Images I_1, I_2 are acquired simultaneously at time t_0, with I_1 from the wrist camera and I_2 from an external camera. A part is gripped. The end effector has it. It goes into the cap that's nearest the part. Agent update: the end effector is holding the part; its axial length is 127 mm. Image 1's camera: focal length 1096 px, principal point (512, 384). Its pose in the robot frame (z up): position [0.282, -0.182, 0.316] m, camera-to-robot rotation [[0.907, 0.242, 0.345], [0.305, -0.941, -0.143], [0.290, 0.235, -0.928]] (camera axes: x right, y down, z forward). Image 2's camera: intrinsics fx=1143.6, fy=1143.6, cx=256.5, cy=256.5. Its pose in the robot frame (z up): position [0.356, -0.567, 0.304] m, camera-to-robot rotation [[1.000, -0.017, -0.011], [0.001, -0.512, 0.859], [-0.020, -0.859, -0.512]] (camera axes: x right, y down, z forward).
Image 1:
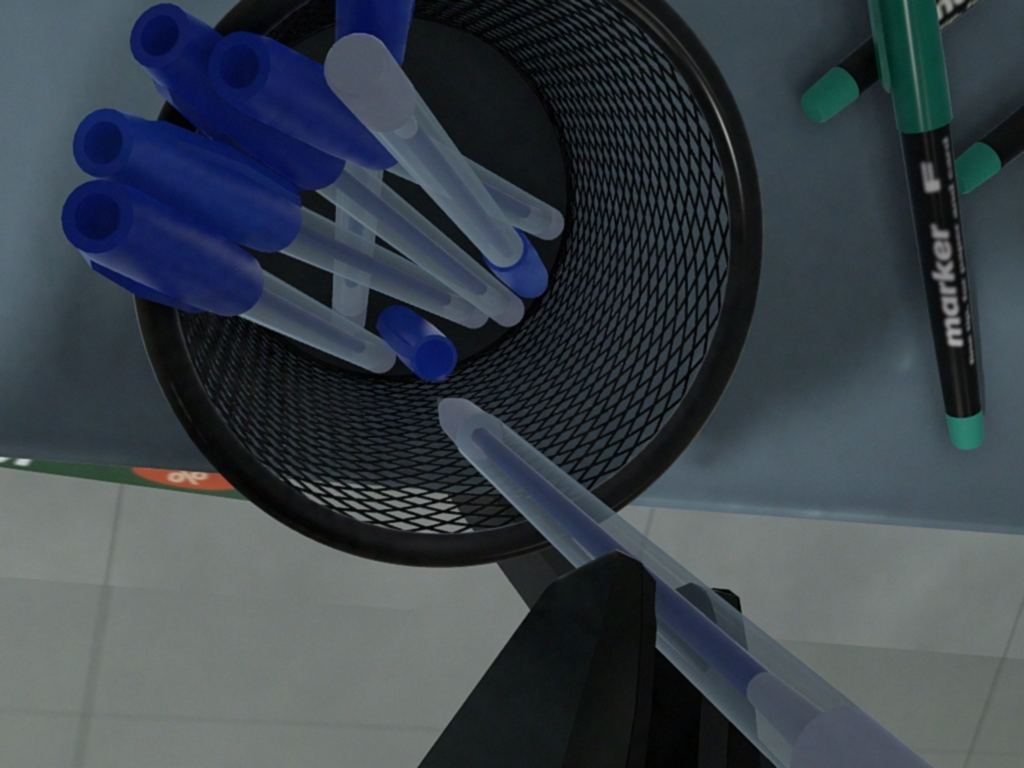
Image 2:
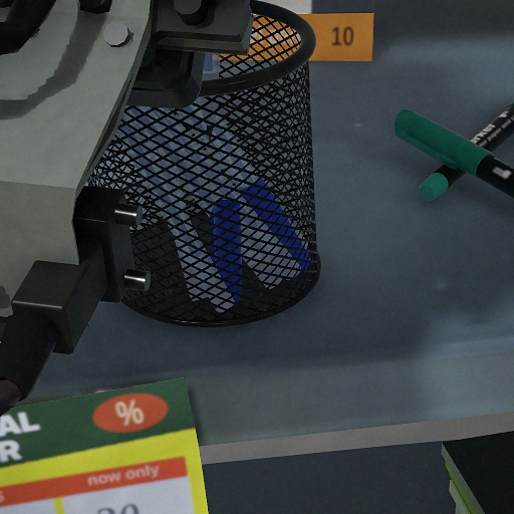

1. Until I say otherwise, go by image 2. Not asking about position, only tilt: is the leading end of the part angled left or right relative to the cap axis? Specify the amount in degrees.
Left, 1°
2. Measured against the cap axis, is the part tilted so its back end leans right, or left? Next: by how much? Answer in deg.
Right, 1°
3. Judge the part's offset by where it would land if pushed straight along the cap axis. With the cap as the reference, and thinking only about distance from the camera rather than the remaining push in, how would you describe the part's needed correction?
Further from the camera
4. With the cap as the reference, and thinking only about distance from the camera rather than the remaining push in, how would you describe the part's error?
Closer to the camera than the target
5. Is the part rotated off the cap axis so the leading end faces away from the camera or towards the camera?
Towards
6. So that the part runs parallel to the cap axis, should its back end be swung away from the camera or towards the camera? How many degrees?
Towards, 2°
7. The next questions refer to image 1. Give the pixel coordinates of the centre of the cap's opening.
(434, 358)
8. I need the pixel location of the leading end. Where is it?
(438, 399)
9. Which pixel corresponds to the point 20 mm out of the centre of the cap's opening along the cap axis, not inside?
(459, 382)
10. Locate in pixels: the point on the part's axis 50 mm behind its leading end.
(536, 487)
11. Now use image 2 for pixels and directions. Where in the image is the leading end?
(210, 140)
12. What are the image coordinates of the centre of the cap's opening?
(226, 204)
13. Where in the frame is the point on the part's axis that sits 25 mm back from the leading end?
(208, 69)
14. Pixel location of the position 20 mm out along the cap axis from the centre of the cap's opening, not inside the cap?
(224, 153)
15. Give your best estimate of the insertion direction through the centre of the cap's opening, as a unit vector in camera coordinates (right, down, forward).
[0.02, 0.86, 0.51]
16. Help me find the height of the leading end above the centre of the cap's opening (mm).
26 mm
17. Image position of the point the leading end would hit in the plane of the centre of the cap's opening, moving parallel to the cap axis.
(213, 208)
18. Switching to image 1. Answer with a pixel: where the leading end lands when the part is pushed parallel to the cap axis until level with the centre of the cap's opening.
(407, 365)
